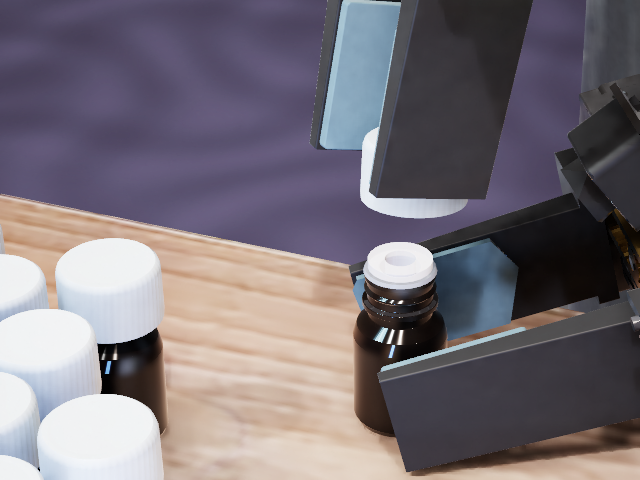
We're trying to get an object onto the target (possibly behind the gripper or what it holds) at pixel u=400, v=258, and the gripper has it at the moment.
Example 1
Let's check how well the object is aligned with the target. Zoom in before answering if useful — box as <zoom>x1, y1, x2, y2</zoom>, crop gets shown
<zoom>330, 140, 490, 300</zoom>
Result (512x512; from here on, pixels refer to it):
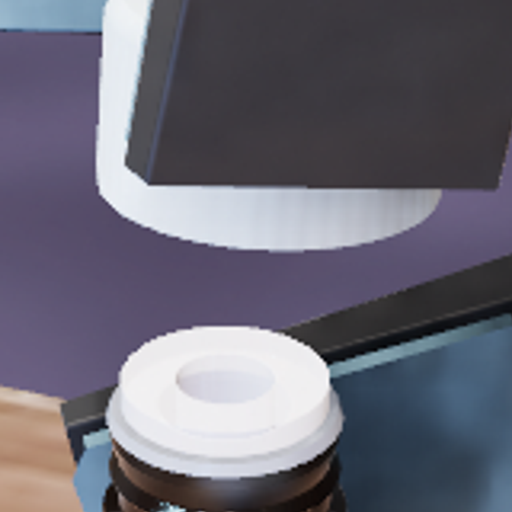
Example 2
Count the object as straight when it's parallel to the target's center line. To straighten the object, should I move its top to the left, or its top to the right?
Top to the left
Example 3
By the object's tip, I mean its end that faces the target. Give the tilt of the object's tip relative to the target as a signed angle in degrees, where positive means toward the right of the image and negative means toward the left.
-2°
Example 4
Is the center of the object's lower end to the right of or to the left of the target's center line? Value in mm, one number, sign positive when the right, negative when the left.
3.4
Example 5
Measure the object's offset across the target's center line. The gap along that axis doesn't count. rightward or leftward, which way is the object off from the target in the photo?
rightward
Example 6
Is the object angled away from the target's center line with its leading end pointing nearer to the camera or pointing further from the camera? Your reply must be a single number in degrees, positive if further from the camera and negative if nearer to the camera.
-7
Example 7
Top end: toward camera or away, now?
away
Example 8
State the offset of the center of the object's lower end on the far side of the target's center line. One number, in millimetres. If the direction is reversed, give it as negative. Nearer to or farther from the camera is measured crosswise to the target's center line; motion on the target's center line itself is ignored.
-0.2
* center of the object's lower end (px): x=269, y=185
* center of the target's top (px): x=225, y=377
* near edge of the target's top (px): x=224, y=432
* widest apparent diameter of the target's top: 213 px
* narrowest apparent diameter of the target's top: 107 px
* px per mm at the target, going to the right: 12.4
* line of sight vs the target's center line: 59°
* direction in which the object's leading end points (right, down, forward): [-0.02, 0.92, 0.39]
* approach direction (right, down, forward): [0.02, 0.87, 0.50]
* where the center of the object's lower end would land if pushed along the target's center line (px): x=267, y=379
